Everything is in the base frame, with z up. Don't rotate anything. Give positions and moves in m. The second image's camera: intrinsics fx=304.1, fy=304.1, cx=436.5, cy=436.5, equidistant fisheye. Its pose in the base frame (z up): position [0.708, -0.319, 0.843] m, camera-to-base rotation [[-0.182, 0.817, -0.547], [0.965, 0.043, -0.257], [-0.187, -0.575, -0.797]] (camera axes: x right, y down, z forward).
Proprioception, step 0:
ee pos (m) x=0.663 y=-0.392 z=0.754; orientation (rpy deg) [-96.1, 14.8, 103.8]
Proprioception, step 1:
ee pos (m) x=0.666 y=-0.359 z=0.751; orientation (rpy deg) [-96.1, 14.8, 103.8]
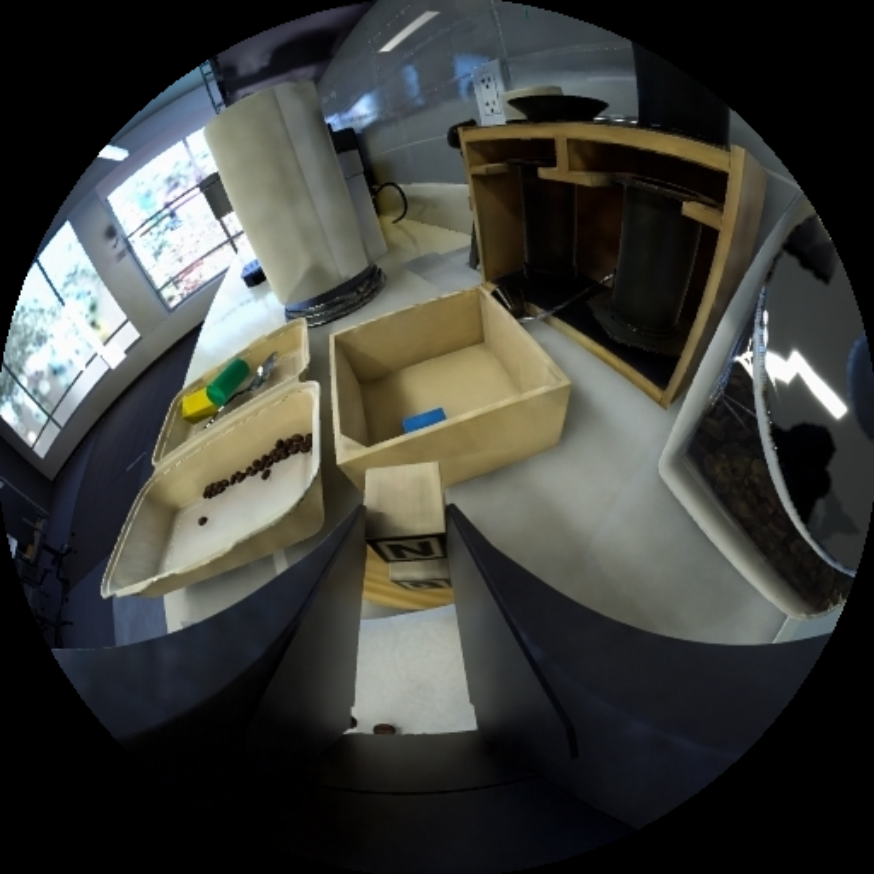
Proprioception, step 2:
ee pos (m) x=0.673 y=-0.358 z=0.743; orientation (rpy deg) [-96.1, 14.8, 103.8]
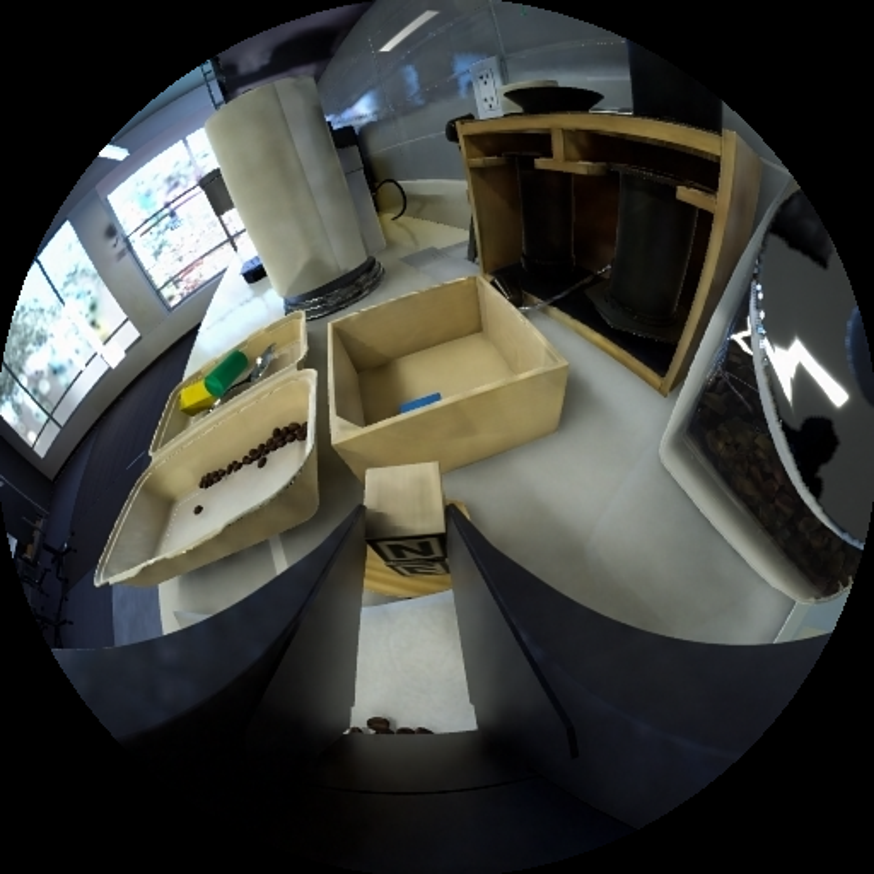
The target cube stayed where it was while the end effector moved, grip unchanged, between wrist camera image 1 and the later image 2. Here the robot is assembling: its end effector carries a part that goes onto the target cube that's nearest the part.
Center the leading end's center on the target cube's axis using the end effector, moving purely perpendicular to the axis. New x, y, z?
x=0.673 y=-0.361 z=0.743
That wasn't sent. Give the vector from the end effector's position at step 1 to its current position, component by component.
x=0.007 y=0.001 z=-0.008
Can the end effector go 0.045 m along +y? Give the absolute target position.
x=0.673 y=-0.313 z=0.743
